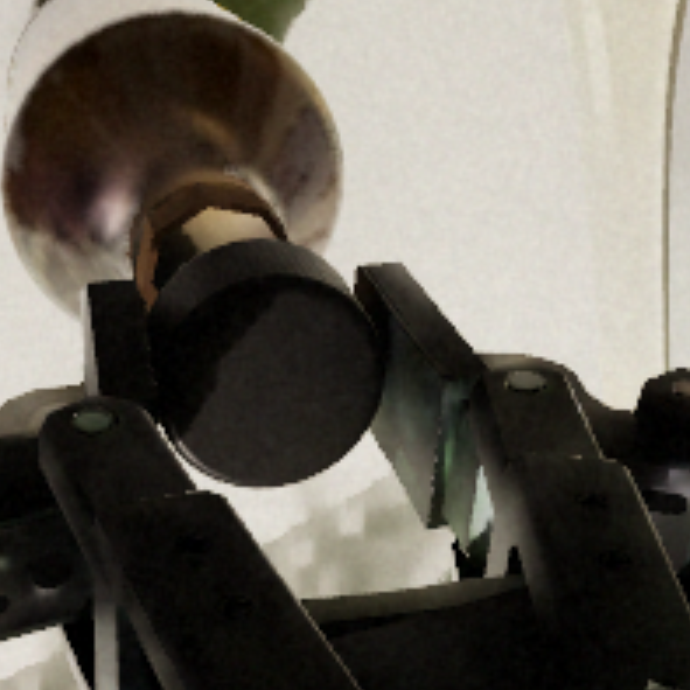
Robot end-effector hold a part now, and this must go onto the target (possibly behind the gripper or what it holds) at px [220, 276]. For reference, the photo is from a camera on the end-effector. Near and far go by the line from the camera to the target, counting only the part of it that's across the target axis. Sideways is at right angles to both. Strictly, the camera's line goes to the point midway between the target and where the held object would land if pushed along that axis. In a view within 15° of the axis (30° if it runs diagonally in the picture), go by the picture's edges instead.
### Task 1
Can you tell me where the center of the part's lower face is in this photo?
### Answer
x=252, y=343
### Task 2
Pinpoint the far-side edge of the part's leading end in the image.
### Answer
x=293, y=431
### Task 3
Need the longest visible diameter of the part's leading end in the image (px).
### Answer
223 px
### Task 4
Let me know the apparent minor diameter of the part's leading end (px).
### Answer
199 px
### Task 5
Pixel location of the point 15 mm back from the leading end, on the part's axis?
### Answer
x=273, y=389
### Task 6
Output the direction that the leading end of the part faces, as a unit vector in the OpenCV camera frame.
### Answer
[-0.03, -0.33, 0.94]
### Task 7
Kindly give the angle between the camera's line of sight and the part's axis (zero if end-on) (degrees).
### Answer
26°
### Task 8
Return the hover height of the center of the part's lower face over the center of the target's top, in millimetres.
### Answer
23 mm
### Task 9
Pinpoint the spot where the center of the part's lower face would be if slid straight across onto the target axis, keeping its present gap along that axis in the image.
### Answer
x=245, y=328
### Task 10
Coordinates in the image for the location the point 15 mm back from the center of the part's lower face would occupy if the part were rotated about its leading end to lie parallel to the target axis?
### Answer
x=273, y=387
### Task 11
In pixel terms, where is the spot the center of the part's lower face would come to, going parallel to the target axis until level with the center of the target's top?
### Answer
x=227, y=290
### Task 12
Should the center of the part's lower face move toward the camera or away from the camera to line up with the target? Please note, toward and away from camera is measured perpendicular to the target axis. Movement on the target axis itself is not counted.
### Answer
toward
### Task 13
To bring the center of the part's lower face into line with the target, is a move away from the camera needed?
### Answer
no
